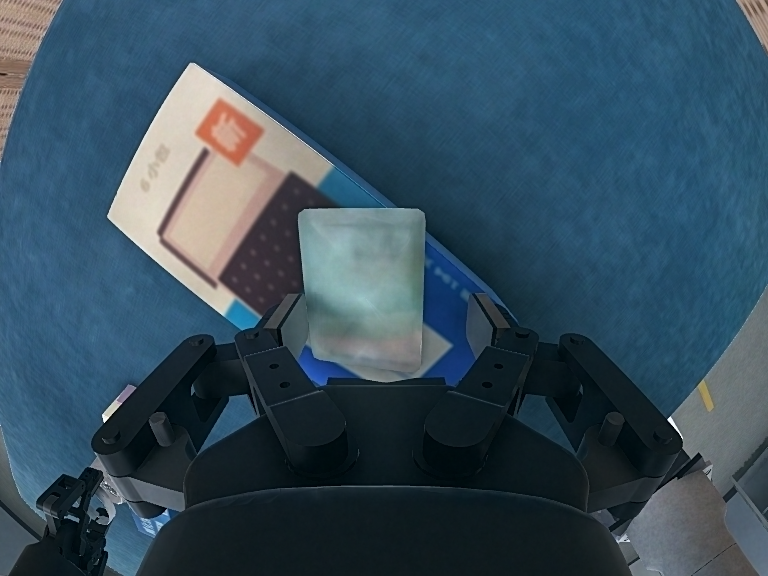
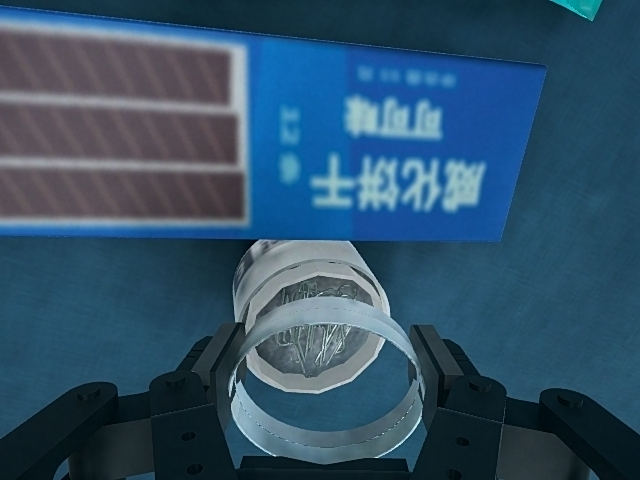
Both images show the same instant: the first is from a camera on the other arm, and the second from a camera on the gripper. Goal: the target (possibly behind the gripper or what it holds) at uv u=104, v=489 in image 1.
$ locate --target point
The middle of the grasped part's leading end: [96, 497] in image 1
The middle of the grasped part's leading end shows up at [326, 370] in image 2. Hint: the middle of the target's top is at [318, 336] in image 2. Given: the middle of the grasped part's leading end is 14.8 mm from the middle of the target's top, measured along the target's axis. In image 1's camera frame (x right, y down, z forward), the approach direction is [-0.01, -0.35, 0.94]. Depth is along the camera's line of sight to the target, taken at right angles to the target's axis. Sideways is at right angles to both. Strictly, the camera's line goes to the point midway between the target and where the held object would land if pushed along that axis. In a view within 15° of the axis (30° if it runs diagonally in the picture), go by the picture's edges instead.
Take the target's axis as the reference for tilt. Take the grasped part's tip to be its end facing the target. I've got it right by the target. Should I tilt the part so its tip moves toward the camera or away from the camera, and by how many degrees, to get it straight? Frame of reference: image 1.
Tip toward the camera, 9°
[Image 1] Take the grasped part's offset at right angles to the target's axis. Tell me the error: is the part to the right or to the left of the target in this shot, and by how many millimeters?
To the left, 3 millimeters
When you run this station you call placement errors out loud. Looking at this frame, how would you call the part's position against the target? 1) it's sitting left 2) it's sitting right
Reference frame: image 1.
1
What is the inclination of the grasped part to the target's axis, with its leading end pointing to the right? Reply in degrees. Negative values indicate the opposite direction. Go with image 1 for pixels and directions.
11
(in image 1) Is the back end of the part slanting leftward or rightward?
It slants leftward.
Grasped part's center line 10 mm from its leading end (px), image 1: [91, 502]
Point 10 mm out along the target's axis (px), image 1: [100, 495]
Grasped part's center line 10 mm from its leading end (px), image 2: [326, 393]
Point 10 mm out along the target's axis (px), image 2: [325, 353]
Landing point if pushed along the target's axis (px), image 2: [317, 343]
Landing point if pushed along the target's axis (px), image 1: [102, 488]
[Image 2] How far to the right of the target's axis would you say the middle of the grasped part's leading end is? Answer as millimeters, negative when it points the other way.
-1
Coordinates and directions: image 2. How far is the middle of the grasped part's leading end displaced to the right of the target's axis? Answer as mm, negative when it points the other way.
-1
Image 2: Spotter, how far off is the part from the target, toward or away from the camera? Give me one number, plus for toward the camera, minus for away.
-2 mm
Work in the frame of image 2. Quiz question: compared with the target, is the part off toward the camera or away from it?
Away from it
